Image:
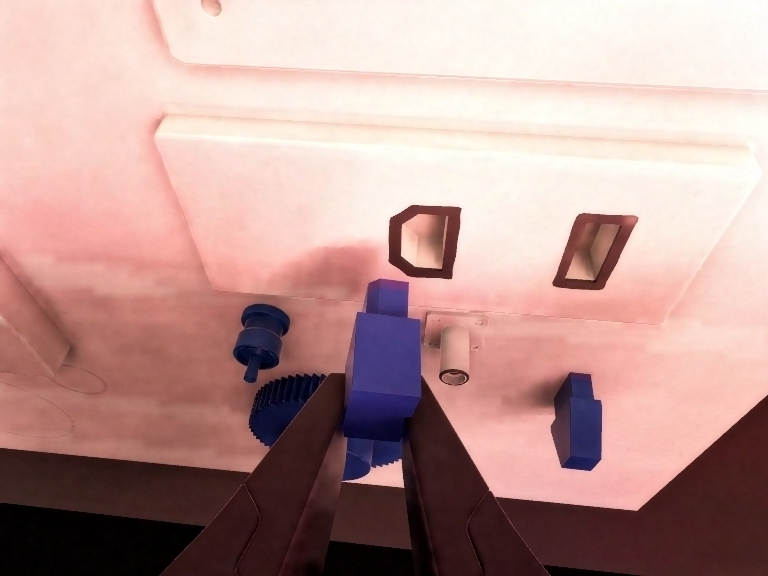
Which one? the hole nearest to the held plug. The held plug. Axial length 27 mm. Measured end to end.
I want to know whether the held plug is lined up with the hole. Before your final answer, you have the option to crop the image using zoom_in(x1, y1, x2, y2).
zoom_in(190, 140, 500, 450)
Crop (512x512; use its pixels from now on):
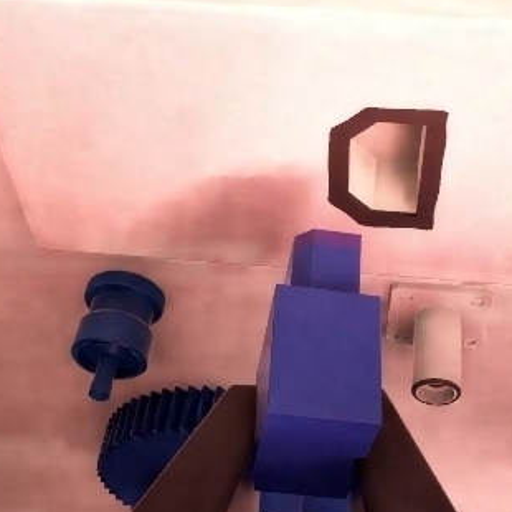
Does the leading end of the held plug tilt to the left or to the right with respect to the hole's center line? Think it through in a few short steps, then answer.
Leading end at (318, 269)
20 mm back along its center line: (312, 408)
If it were straight, that would be at (301, 405)
The difference has a component of 11.2 px to the right
At about 8.57 px/mm, that's 11.2 / 8.57 = 1.3 mm
Its tail end leans asin(1.3 / 20) = 4° that way, so its leading end points to the left
Answer: Left
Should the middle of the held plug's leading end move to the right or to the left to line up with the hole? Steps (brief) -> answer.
Leading end at (318, 269), hole at (384, 171)
Gap along the axis ≈ 15.4 mm
Pushed straight in, it lands at (329, 181)
Its miss has a component of 54.1 px to the left
Scale that way ≈ 7.2 px/mm
Offset = 54.1 / 7.2 = 7.5 mm
Answer: Right
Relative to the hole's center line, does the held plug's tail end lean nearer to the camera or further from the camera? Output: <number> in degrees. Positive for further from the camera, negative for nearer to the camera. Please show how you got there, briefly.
If it were straight, the held plug would be seen about 53° from end-on
It's seen about 54° from end-on
Its tail end leans 54 - 53 = 1° further from the camera, so its leading end points nearer to the camera
Answer: +1
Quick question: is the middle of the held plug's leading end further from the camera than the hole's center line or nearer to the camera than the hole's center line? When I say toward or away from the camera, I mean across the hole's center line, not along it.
Further
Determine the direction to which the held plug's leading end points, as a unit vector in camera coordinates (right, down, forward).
[0.03, -0.80, 0.60]
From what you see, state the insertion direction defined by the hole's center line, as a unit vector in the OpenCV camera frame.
[0.10, -0.78, 0.62]
